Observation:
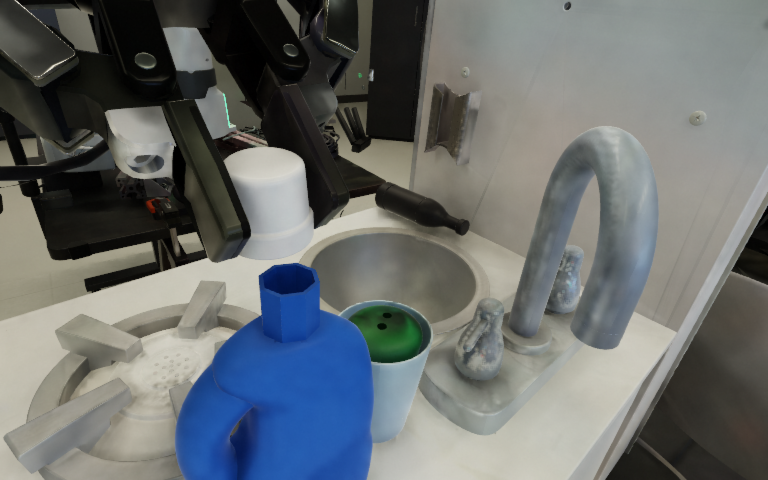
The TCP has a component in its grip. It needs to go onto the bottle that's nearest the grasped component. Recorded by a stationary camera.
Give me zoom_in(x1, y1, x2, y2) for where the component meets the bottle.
zoom_in(170, 150, 410, 390)
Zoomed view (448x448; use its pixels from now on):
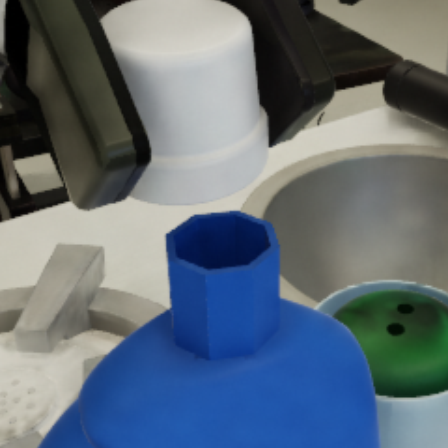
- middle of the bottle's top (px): (221, 240)
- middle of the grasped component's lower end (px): (186, 156)
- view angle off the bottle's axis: 56 deg
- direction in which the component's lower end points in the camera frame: [-0.08, 0.81, 0.58]
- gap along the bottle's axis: 19.7 mm
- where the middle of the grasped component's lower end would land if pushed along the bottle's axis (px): (192, 258)
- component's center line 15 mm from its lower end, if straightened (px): (181, 67)
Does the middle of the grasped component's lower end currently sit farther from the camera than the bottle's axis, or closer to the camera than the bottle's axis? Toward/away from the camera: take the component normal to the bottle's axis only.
closer
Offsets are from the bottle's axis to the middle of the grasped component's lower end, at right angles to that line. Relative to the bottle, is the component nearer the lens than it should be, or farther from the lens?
Nearer
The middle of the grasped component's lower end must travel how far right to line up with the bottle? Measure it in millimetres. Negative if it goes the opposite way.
5.0
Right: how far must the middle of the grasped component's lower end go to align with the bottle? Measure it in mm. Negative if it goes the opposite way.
5.0
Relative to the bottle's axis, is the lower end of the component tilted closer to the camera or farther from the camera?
farther
